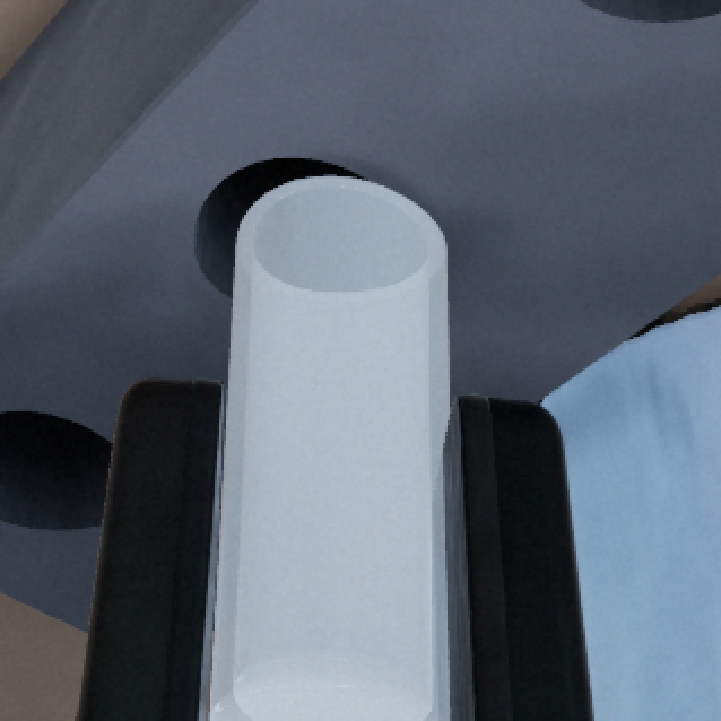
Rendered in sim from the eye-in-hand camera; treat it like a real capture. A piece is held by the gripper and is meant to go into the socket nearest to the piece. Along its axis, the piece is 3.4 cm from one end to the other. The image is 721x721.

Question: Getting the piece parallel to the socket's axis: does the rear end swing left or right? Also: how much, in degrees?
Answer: 1° left
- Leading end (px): (338, 241)
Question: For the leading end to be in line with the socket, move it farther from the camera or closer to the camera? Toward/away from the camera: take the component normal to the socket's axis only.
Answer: Farther
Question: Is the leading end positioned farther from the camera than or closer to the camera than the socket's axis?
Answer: Closer
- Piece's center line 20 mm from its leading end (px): (334, 499)
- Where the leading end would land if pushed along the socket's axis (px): (339, 222)
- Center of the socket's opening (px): (303, 242)
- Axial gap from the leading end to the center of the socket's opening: 2.0 mm
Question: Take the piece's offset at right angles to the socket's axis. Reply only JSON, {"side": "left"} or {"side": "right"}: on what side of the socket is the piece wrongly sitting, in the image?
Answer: {"side": "right"}
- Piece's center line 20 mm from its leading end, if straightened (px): (328, 479)
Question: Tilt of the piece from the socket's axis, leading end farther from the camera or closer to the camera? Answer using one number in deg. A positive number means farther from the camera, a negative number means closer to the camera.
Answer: -7
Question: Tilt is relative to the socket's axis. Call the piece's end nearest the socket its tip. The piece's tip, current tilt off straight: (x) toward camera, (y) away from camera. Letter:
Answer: x
